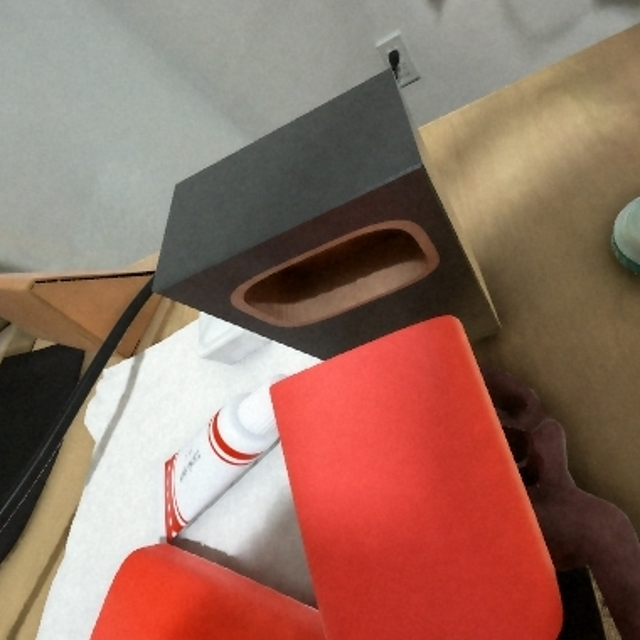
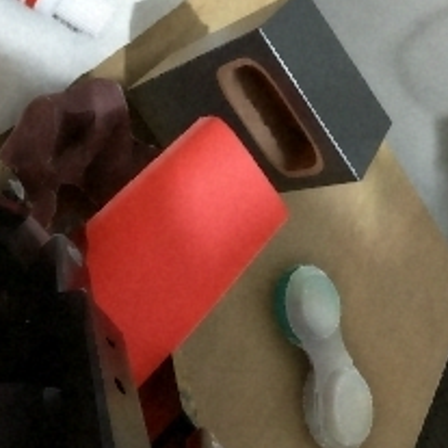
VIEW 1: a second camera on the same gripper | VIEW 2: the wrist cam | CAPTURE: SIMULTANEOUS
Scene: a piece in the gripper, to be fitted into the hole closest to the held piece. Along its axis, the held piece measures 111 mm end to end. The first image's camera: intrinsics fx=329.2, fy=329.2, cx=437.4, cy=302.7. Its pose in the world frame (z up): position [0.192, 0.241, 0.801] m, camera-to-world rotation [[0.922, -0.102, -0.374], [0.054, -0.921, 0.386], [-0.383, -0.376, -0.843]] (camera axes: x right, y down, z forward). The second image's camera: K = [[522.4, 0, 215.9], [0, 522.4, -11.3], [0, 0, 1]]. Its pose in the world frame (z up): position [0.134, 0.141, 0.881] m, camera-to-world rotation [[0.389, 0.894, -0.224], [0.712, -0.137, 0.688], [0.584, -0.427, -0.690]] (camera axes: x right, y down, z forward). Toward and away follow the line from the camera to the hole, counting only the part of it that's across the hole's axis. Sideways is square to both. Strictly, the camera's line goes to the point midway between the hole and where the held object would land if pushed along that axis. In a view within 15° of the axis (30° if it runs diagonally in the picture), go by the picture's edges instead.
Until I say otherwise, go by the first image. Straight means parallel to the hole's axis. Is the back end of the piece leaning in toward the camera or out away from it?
away

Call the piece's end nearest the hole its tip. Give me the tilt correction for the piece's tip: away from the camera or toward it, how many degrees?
Away from the camera, 13.0°

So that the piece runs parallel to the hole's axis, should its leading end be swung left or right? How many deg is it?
right, 9.1 degrees

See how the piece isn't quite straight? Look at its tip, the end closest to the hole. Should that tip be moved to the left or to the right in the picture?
Right
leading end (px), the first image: (367, 354)
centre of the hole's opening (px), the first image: (338, 282)
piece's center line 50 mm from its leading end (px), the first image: (450, 624)
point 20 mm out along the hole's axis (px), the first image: (347, 359)
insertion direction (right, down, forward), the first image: [-0.23, -0.84, 0.48]
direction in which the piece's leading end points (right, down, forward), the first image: [-0.34, -0.91, 0.24]
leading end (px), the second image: (243, 166)
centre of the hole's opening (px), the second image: (268, 119)
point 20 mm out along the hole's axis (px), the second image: (238, 155)
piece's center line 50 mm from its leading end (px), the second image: (124, 291)
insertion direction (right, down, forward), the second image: [0.56, -0.41, 0.72]
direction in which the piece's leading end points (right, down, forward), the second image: [0.69, -0.52, 0.51]
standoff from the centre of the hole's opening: 1.99 cm
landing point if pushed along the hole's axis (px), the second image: (272, 129)
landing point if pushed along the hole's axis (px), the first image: (356, 277)

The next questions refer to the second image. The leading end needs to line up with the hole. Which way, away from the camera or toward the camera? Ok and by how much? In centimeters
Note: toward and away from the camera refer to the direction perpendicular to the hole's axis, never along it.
toward, 0.28 cm

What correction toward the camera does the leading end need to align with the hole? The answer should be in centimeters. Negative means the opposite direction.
0.28
